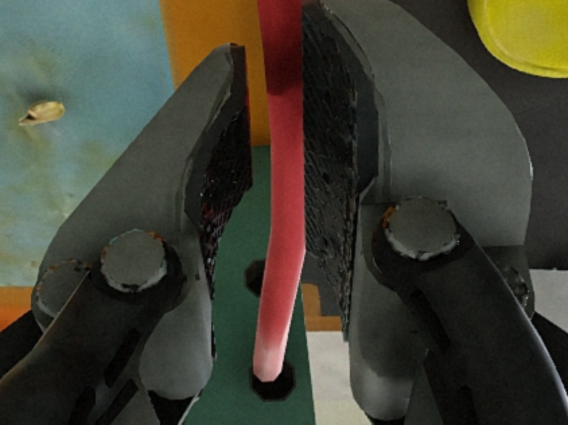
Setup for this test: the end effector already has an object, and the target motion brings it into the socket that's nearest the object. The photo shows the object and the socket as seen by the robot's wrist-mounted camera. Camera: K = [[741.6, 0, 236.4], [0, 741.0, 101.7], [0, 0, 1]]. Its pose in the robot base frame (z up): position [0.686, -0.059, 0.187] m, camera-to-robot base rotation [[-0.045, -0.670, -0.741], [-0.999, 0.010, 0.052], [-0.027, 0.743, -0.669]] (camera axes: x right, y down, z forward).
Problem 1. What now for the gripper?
Shift the object 1.6 mm right. Then slide it straight in.

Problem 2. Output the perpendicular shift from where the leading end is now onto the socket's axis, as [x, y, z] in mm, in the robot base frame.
[0.0, -1.6, 0.2]

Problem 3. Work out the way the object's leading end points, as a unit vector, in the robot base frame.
[-1.00, 0.02, 0.00]

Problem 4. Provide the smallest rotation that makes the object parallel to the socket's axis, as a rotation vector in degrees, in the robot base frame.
[0, 0, 1]
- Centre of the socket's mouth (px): [272, 377]
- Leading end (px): [267, 366]
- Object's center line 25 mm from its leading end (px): [267, 331]
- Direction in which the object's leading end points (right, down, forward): [0.03, 0.67, 0.74]
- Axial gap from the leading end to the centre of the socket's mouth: 7.9 mm
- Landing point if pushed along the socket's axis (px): [267, 377]
